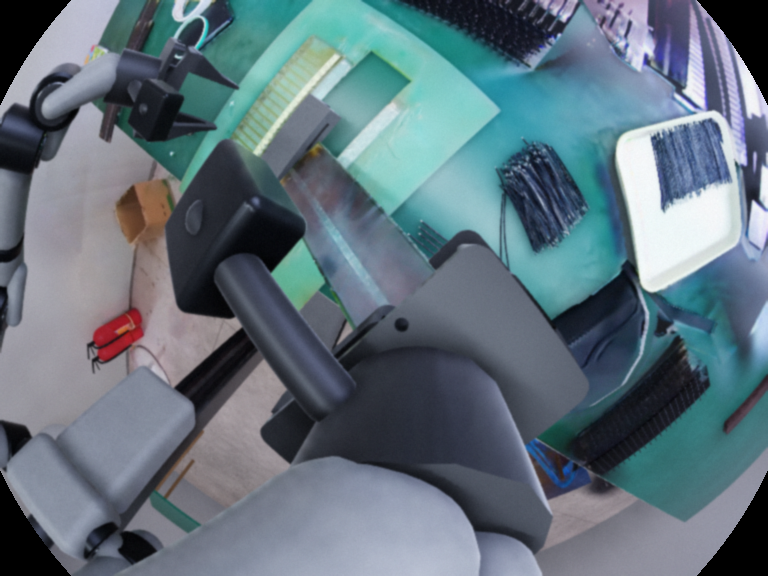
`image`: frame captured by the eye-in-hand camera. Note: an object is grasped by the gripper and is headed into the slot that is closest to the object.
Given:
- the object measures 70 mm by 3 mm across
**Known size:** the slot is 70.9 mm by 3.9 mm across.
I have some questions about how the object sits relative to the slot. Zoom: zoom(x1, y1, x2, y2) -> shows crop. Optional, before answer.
zoom(190, 90, 490, 390)
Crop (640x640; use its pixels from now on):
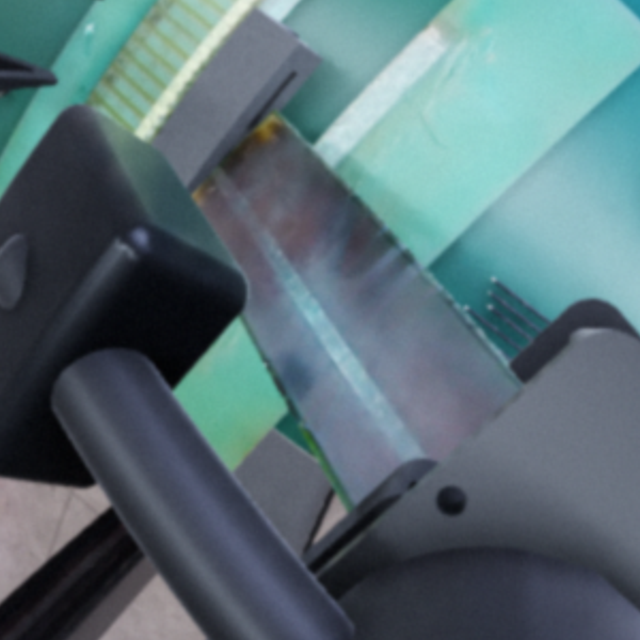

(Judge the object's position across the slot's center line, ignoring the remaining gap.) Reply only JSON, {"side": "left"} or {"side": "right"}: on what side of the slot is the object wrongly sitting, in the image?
{"side": "left"}

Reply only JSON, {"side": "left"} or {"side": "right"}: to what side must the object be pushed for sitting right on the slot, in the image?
{"side": "right"}

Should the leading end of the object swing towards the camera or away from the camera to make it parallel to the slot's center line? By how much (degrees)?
17° towards

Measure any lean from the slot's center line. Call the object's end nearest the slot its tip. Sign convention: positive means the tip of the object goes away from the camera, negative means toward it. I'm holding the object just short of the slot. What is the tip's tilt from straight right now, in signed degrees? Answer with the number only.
17

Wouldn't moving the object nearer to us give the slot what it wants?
Yes

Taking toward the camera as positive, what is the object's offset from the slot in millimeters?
-6.4 mm

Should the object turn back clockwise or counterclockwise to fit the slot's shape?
counterclockwise

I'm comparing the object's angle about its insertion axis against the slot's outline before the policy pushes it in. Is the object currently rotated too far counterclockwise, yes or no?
No.

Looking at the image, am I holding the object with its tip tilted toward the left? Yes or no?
No

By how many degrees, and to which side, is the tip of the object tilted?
2° to the right
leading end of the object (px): (228, 158)
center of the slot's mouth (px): (251, 126)
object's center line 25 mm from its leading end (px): (243, 179)
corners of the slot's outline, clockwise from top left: (293, 70), (297, 73), (212, 180), (207, 178)
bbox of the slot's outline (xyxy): [207, 70, 297, 180]
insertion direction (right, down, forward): [-0.62, -0.75, 0.23]
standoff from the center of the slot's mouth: 0.7 mm
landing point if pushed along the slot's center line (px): (227, 158)
